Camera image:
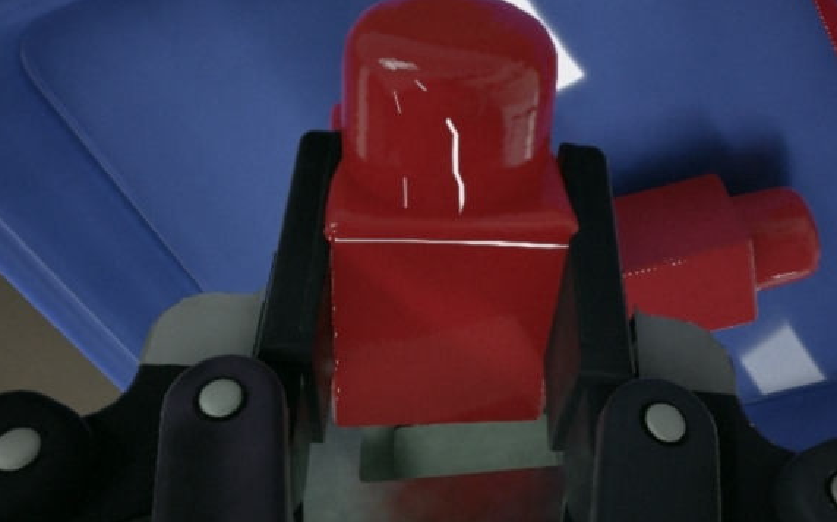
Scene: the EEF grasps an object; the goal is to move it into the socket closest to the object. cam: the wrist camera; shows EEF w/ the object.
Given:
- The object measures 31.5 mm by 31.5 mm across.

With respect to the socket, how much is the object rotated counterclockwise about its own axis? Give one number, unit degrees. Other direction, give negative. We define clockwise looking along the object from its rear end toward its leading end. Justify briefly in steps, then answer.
Across its leading end, its midline runs from [335, 350] to [526, 345]
Matched to the socket, that would run from [336, 346] to [527, 350]
So it's rolled about 4° counterclockwise
=> 4
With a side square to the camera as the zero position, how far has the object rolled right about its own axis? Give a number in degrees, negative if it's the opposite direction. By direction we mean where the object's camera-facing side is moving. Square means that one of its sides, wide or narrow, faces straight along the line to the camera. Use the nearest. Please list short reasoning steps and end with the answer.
Across its leading end, its midline runs from [335, 350] to [526, 345]
Square to the camera, that would run from [336, 342] to [527, 354]
So it's rolled about 7° right
=> 7
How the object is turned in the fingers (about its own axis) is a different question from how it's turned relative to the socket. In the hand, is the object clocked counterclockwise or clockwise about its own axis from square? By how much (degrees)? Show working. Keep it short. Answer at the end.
Across its leading end, its midline runs from [335, 350] to [526, 345]
Square in the fingers, that would run from [336, 344] to [527, 352]
So it's rolled about 6° counterclockwise
=> 6 deg counterclockwise
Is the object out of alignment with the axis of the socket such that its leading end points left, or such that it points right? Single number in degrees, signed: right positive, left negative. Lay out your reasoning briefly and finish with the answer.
Leading end at [432, 348]
50 mm back along its center line: [450, 70]
If it were straight, that would be at [381, 76]
The difference has a component of 68.6 px right
At about 8.03 px/mm, that's 68.6 / 8.03 = 8.5 mm
Its rear end leans asin(8.5 / 50) = 10° that way, so its leading end points left
=> -10
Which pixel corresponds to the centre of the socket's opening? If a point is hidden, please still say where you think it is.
[459, 390]
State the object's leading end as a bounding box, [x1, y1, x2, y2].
[333, 282, 543, 429]
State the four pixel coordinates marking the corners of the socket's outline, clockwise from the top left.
[369, 330], [544, 313], [569, 464], [358, 483]
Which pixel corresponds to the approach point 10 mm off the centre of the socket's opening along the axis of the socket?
[453, 352]
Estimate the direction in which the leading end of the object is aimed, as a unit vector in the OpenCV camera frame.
[-0.07, 0.78, 0.63]
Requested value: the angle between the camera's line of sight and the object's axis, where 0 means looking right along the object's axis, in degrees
44
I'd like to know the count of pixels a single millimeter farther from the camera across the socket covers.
4.5
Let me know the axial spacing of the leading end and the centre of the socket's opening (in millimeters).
11.4
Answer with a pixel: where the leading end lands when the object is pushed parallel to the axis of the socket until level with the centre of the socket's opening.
[440, 392]
